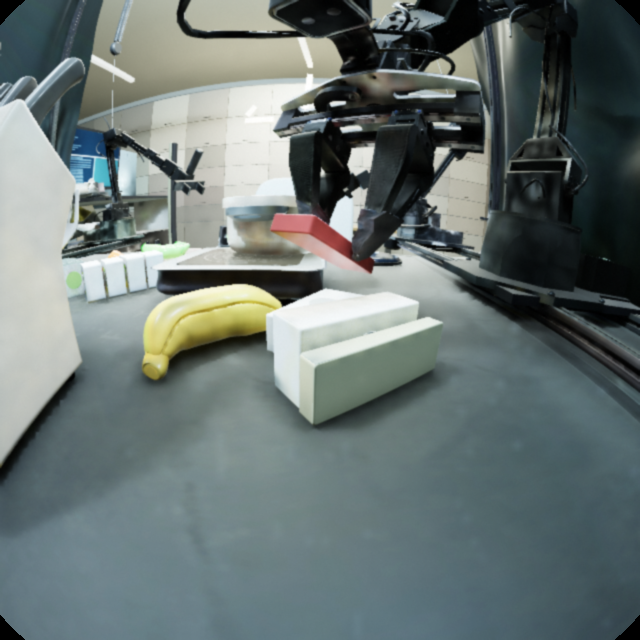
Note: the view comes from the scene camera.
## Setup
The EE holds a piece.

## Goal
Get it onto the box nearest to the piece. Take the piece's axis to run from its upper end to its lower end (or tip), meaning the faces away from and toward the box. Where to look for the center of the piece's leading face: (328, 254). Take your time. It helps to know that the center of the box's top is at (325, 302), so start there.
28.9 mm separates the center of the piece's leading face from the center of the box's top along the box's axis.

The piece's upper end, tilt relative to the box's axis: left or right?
right
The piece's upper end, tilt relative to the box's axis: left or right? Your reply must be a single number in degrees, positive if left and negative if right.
-12
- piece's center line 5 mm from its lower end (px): (330, 246)
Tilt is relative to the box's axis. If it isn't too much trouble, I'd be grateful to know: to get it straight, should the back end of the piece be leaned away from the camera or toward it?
Toward
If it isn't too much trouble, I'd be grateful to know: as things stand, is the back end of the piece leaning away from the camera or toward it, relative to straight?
Away
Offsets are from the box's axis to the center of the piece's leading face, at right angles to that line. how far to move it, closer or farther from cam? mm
farther, 3 mm
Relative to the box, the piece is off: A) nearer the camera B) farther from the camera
A
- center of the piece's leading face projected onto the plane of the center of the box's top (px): (325, 304)
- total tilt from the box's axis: 22°
